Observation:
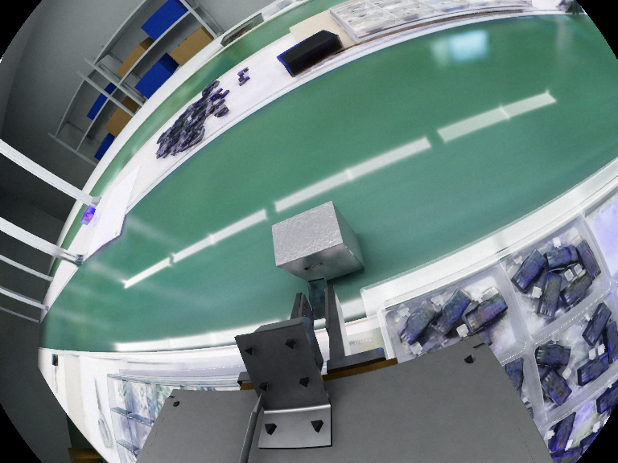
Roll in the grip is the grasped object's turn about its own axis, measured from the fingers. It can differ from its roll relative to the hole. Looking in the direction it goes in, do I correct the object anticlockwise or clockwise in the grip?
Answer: anticlockwise

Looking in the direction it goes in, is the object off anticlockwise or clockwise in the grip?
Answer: clockwise

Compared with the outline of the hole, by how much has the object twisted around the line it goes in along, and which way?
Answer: Clockwise, 22.0°.

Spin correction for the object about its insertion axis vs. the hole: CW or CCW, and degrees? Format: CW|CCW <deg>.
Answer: CCW 22.0
